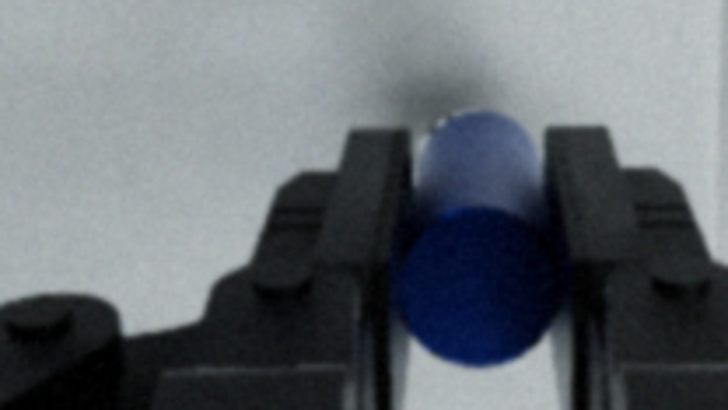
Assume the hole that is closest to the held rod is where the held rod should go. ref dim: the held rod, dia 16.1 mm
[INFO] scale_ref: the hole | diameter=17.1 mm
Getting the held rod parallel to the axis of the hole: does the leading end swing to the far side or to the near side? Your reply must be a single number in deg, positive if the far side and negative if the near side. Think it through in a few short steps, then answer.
Leading end at (480, 170)
30 mm back along its center line: (478, 233)
If it were straight, that would be at (462, 258)
The difference has a component of 26.8 px to the near side
At about 8.51 px/mm, that's 26.8 / 8.51 = 3.1 mm
Its rear end leans asin(3.1 / 30) = 6° that way, so its leading end points to the far side
Answer: -6

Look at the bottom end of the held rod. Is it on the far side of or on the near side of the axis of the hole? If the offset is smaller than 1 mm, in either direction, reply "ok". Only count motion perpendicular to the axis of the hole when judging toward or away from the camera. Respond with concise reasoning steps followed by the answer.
Leading end at (480, 170), hole at (477, 170)
Gap along the axis ≈ 10.1 mm
Pushed straight in, it lands at (485, 146)
Its miss has a component of 24.7 px to the near side
Scale that way ≈ 6.86 px/mm
Offset = 24.7 / 6.86 = 3.6 mm
Answer: Near side

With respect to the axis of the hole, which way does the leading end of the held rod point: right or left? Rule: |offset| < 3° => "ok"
ok
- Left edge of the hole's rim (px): (416, 157)
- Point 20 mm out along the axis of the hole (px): (466, 221)
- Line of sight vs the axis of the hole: 19°
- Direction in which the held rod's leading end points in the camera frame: [0.03, -0.12, 0.99]
